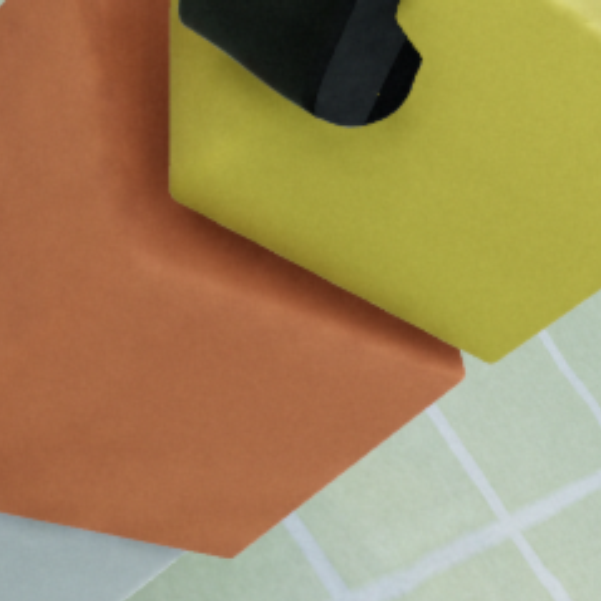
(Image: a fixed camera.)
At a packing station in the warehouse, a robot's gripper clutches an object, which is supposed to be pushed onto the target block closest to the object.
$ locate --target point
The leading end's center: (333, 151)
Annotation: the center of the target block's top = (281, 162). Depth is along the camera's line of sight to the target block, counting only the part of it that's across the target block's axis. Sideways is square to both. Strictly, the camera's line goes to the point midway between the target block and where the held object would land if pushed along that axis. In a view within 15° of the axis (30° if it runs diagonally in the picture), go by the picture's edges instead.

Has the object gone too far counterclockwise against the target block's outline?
No

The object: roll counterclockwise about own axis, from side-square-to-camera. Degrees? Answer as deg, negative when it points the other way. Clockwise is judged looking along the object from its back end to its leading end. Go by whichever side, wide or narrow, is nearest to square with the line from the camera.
34

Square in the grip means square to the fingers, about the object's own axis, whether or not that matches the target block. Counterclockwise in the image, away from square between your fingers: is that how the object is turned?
No

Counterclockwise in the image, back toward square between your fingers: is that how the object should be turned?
Yes

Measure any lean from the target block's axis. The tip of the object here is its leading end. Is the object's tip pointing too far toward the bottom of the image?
No

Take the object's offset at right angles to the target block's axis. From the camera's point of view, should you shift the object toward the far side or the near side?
The near side

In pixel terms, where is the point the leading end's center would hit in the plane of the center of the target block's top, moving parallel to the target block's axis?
(324, 158)

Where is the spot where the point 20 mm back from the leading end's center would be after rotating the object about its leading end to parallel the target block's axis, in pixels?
(482, 16)

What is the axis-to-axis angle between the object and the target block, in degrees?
3 degrees
